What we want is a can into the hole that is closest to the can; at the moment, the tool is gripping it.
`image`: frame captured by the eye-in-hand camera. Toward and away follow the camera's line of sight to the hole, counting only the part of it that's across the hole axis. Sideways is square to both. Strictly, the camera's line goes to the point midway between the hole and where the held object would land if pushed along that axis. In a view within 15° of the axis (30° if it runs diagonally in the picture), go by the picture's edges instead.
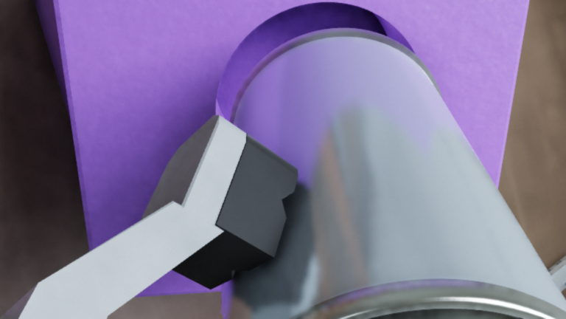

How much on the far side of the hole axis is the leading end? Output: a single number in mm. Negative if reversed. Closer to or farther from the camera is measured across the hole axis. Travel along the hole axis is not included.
-0.3

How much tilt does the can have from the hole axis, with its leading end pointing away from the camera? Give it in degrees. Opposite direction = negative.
-4
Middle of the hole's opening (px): (322, 110)
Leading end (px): (336, 130)
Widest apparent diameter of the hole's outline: 213 px
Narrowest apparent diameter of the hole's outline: 197 px
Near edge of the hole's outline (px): (271, 16)
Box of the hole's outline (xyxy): [215, 2, 424, 204]
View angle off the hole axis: 22°
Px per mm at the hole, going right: 3.6
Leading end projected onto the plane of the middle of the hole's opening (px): (324, 108)
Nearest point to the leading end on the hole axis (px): (334, 132)
